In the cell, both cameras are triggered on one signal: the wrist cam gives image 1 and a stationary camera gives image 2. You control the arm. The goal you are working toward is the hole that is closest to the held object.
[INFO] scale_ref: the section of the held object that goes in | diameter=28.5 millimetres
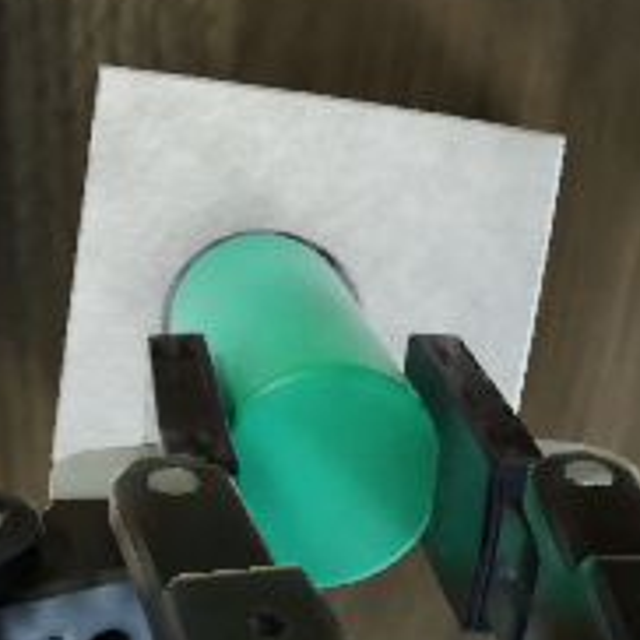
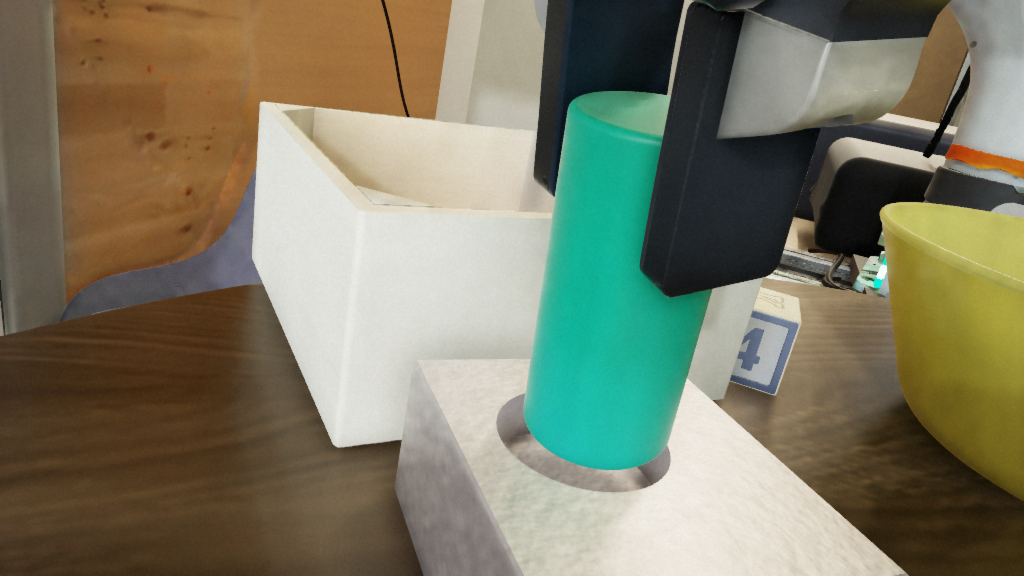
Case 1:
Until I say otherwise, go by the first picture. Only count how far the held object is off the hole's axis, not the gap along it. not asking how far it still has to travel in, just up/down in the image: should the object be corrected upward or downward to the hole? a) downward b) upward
a
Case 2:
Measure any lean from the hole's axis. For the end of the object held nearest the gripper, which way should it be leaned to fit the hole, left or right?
left
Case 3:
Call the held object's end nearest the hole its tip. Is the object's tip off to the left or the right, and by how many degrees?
The left, 5°
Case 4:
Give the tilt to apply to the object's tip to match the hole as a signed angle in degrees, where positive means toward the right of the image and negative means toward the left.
+5°
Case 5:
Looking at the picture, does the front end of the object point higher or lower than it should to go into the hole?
higher
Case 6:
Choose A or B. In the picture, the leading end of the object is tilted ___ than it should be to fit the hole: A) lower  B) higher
B
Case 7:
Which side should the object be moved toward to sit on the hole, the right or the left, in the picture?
right
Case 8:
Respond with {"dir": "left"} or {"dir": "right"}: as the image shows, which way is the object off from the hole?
{"dir": "left"}
